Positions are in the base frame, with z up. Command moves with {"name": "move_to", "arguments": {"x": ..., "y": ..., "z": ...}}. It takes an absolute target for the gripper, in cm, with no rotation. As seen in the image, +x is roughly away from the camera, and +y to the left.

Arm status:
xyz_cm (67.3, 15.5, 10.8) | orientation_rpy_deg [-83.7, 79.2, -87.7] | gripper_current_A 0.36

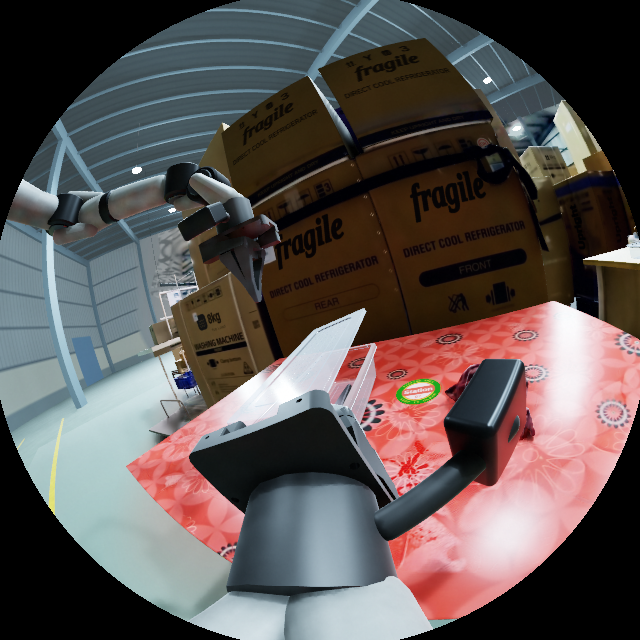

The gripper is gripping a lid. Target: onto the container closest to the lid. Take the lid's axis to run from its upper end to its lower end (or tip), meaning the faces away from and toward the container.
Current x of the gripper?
67.3 cm

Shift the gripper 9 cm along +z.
{"name": "move_to", "arguments": {"x": 67.3, "y": 15.5, "z": 19.8}}
